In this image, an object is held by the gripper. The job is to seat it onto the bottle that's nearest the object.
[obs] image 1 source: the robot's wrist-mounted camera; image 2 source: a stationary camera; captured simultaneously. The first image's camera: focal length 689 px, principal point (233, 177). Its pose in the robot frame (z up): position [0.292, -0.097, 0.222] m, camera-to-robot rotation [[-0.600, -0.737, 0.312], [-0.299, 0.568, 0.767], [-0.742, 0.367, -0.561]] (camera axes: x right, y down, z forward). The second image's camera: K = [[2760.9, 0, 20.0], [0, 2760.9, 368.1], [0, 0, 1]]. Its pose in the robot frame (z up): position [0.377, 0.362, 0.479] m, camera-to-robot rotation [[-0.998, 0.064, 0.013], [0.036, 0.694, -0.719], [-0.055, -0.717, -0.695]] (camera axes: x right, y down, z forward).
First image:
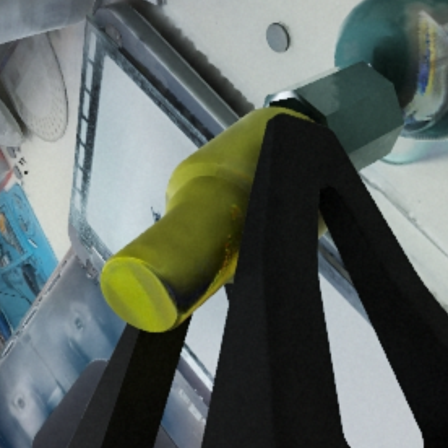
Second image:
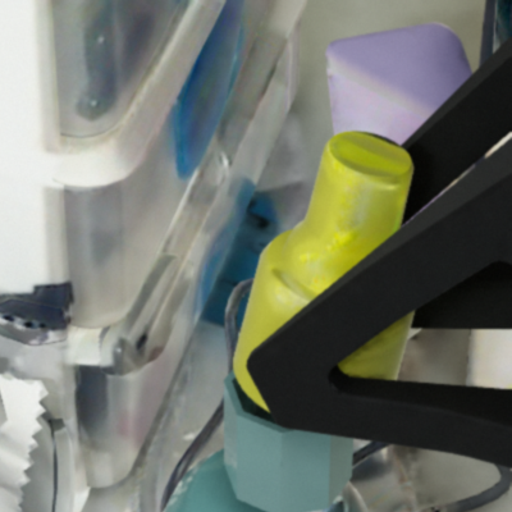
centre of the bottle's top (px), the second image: (289, 386)
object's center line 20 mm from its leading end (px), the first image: (237, 213)
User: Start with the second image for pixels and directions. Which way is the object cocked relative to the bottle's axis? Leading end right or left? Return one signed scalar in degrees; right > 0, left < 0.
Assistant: -11
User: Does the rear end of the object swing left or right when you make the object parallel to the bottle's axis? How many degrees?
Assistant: left, 11°
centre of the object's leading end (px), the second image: (311, 382)
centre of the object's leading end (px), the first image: (290, 168)
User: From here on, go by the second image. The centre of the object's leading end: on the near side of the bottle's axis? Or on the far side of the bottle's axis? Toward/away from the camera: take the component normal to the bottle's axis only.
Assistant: near side
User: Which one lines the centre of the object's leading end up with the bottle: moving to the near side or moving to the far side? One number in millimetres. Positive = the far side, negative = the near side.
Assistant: 2.4
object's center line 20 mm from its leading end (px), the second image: (335, 292)
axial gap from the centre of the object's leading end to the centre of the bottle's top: 3.4 mm
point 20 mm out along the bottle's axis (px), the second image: (290, 304)
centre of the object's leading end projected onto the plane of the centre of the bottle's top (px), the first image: (301, 162)
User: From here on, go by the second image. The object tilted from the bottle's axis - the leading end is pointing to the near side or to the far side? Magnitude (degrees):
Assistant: near side, 8°
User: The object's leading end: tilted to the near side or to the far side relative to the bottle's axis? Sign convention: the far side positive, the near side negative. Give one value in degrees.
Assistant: -8
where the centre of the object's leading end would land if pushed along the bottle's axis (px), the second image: (310, 395)
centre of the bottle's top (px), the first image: (295, 142)
